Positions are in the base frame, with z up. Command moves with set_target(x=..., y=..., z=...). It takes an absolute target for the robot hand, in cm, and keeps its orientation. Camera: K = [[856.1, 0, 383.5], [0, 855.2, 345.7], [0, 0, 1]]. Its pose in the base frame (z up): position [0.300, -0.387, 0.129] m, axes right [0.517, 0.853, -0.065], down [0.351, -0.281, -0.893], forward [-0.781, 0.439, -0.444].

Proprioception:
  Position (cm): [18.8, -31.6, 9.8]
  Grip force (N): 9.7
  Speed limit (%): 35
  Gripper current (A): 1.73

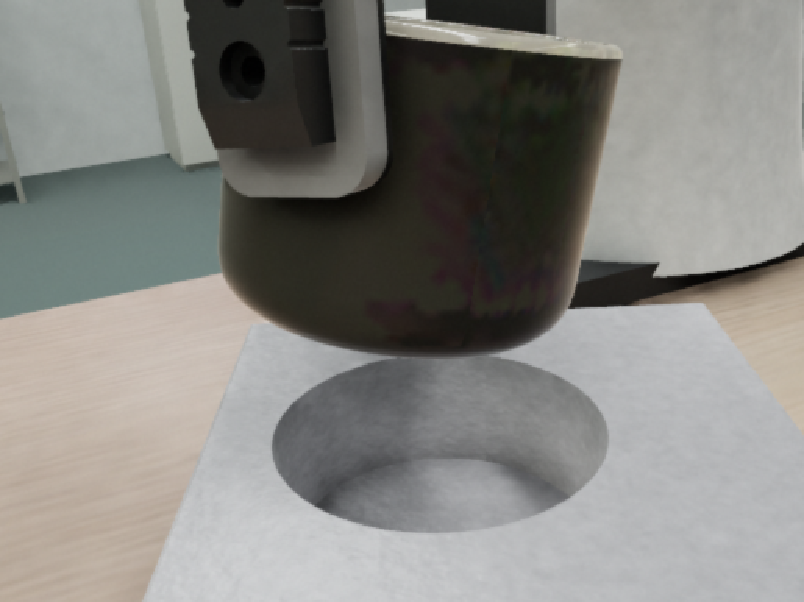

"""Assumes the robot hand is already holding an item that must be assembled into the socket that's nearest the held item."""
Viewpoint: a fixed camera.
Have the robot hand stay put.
set_target(x=18.8, y=-31.6, z=9.8)
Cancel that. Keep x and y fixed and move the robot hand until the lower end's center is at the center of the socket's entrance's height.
set_target(x=18.8, y=-31.6, z=7.2)
